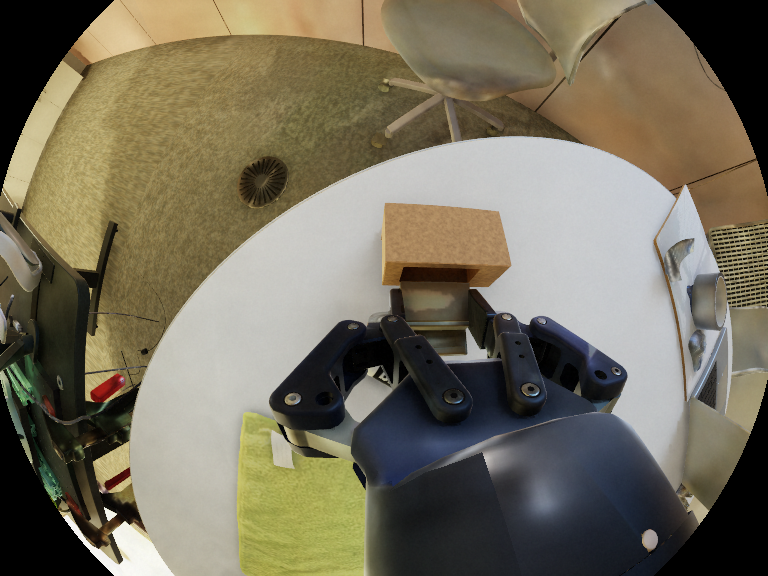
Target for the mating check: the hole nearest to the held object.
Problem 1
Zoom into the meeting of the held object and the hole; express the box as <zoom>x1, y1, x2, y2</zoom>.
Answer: <zoom>370, 230, 510, 370</zoom>
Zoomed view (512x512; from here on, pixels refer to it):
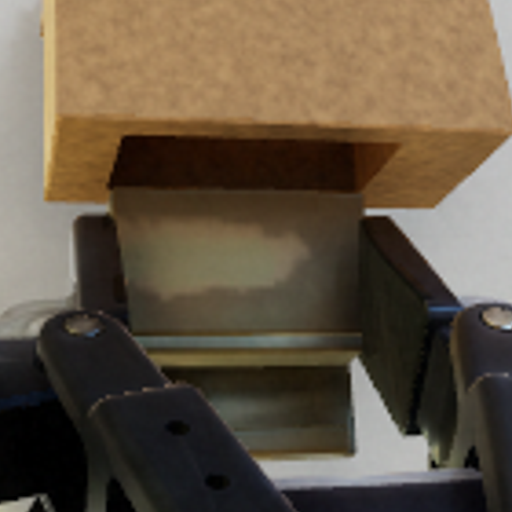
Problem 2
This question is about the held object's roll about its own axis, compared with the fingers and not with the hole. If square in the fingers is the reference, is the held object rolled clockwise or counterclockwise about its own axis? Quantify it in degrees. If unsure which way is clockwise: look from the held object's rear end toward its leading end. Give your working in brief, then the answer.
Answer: Across its leading end, its midline runs from [105, 207] to [346, 210]
Square in the fingers, that would run from [105, 208] to [347, 209]
So it's rolled about 1° clockwise
Final answer: 1° clockwise
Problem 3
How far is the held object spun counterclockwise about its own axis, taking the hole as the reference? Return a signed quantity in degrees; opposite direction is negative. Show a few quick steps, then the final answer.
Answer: Across its leading end, its midline runs from [105, 207] to [346, 210]
Matched to the hole, that would run from [105, 206] to [346, 211]
So it's rolled about 1° counterclockwise
Final answer: 1
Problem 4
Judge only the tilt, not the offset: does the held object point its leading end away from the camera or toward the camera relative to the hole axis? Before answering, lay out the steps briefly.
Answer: If it were straight, the held object would be seen about 69° from end-on
It's seen about 68° from end-on
Its rear end leans 69 - 68 = 1° toward the camera, so its leading end points away from the camera
Final answer: Away
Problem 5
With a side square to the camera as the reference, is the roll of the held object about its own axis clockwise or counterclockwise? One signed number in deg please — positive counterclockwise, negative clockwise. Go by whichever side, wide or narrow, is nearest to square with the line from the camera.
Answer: -13
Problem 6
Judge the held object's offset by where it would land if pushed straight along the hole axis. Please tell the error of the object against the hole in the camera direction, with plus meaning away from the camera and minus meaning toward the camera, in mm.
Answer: +9.4 mm
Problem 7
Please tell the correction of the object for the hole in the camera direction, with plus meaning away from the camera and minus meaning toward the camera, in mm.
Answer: -9.4 mm
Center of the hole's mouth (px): [251, 167]
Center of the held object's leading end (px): [229, 208]
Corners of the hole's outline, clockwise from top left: [122, 134], [404, 143], [358, 195], [106, 190]
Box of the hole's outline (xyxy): [106, 134, 404, 195]
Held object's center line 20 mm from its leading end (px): [237, 320]
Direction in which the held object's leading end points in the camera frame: [0.00, -0.92, 0.38]
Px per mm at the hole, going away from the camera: 2.4
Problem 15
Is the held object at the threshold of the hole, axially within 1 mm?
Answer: No
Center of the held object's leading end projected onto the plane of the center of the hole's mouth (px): [228, 190]
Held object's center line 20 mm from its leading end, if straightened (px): [236, 321]
